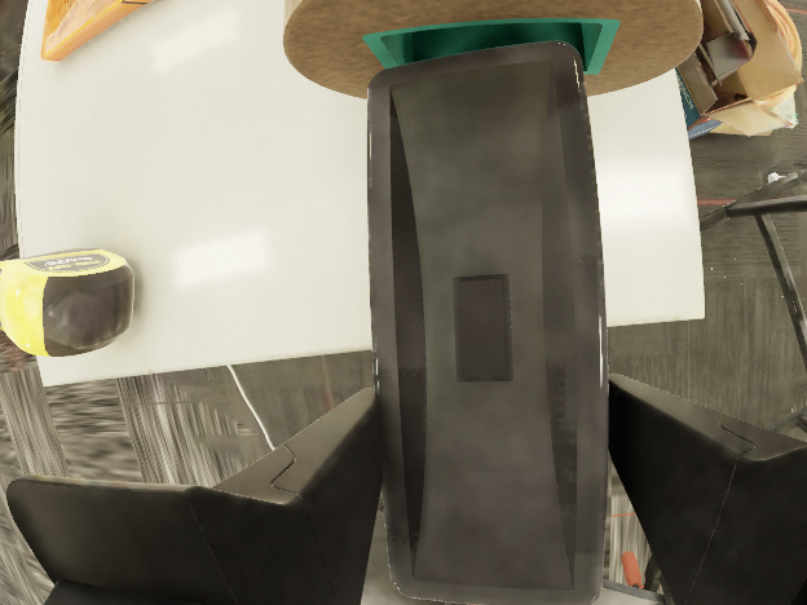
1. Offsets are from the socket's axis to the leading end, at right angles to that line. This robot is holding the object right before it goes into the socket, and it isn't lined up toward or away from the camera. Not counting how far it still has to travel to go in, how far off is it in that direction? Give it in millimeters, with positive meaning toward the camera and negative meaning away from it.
-1.9 mm

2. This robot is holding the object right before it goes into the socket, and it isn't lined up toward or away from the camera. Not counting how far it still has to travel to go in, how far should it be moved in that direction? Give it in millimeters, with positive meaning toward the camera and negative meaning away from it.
+1.9 mm

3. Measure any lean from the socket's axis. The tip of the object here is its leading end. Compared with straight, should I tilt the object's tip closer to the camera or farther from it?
Closer to the camera.

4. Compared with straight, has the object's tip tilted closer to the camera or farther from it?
Farther from the camera.

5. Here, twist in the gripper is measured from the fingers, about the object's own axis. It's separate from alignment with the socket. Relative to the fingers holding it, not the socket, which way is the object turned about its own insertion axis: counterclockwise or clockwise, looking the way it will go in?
Counterclockwise

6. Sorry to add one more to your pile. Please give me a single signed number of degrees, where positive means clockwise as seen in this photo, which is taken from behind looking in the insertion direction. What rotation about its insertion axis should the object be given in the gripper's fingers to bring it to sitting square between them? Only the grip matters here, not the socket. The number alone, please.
17

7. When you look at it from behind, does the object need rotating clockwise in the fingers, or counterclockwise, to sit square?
clockwise

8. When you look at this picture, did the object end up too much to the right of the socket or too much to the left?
left

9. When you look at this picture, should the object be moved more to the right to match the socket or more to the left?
right

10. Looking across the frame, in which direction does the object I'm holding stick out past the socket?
To the left.

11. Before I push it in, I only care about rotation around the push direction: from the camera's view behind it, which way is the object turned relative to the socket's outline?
Counterclockwise

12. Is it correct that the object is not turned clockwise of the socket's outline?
Yes
